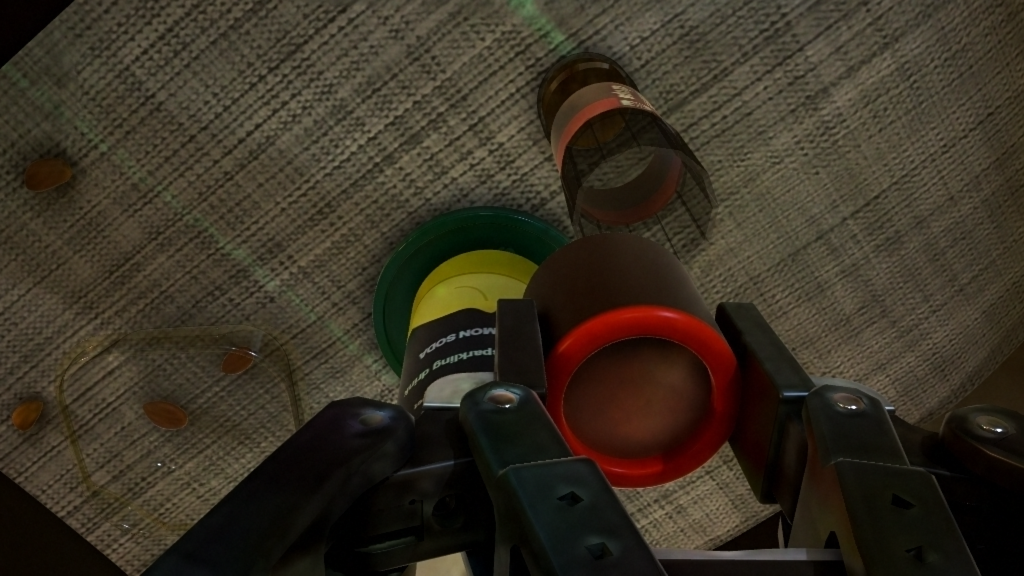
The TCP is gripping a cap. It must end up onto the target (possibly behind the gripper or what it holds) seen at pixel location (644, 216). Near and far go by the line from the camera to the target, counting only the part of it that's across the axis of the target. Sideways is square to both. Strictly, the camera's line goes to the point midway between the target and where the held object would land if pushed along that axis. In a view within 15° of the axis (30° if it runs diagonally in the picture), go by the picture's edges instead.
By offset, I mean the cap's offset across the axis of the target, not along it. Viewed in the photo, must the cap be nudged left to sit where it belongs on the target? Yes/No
No
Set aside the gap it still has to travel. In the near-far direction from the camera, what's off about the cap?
It's too far from the camera.
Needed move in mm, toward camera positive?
11.8 mm
